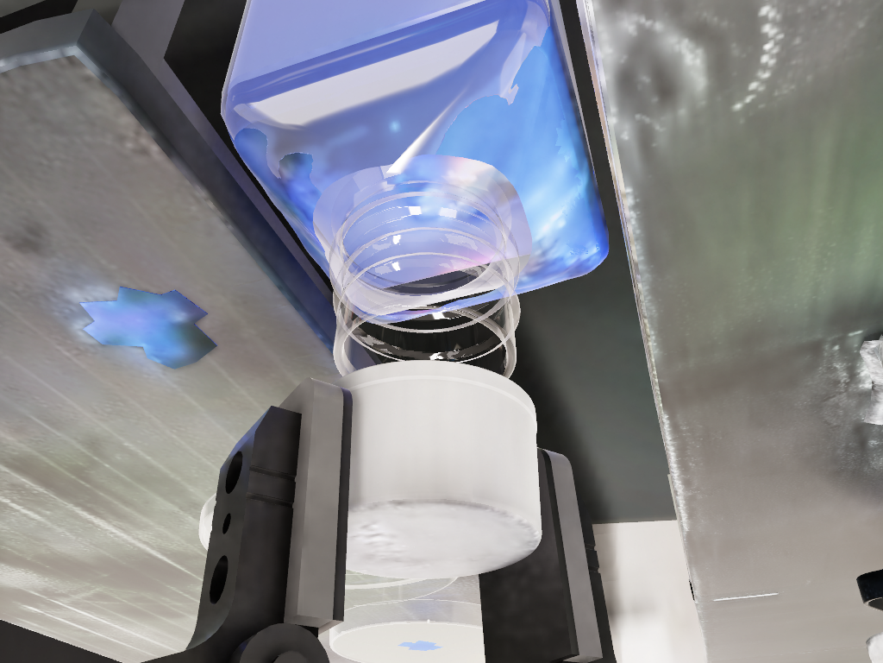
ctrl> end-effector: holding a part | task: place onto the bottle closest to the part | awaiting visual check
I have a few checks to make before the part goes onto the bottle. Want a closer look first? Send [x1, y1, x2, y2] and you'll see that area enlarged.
[160, 233, 590, 663]
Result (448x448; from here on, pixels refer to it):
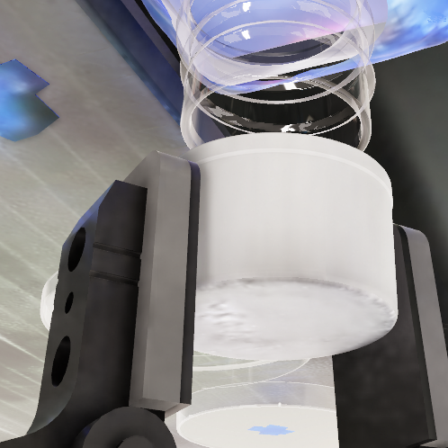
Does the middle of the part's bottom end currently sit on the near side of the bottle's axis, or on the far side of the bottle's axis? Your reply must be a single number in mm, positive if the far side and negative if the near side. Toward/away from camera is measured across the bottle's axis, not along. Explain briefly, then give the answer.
Leading end at (274, 194), bottle at (275, 136)
Gap along the axis ≈ 8.3 mm
Pushed straight on, it lands at (274, 154)
Its miss has a component of 18.5 px to the far side
Scale that way ≈ 3.11 px/mm
Offset = 18.5 / 3.11 = 5.9 mm
=> 5.9
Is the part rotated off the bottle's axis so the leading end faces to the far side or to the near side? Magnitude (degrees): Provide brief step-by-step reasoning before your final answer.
Leading end at (274, 194)
20 mm back along its center line: (273, 304)
If it were straight, that would be at (273, 303)
The difference has a component of 1.6 px to the far side
At about 2.46 px/mm, that's 1.6 / 2.46 = 0.7 mm
Its tail end leans asin(0.7 / 20) = 2° that way, so its leading end points to the near side
=> Near side, 2 deg
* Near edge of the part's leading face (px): (274, 130)
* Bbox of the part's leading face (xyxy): [156, 131, 391, 243]
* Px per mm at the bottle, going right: 5.7
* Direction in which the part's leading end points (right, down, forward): [-0.01, -0.82, 0.57]
